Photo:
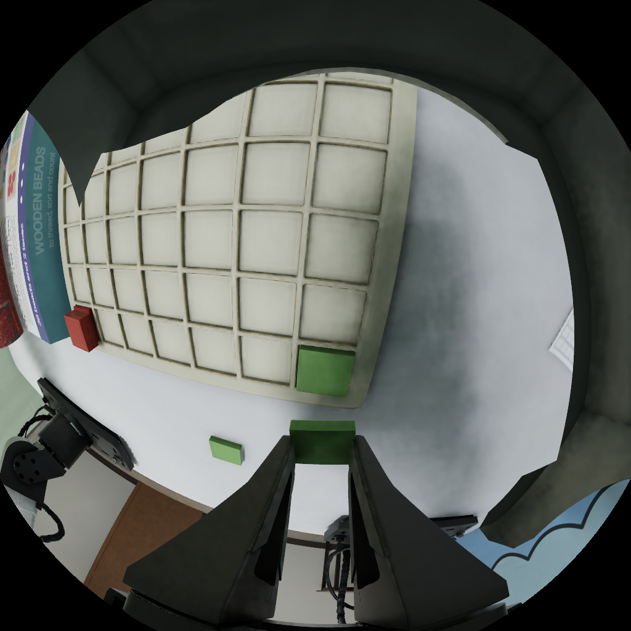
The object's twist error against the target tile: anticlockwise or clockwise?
The twist error is anticlockwise.
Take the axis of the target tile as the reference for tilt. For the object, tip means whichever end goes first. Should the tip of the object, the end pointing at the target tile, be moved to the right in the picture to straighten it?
Yes
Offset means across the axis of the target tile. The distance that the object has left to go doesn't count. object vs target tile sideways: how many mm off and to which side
2.6 mm, right
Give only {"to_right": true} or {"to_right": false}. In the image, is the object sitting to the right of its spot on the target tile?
{"to_right": true}
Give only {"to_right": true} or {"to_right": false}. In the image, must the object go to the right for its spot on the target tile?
{"to_right": false}
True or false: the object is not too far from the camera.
False
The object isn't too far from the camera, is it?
Yes, it is.
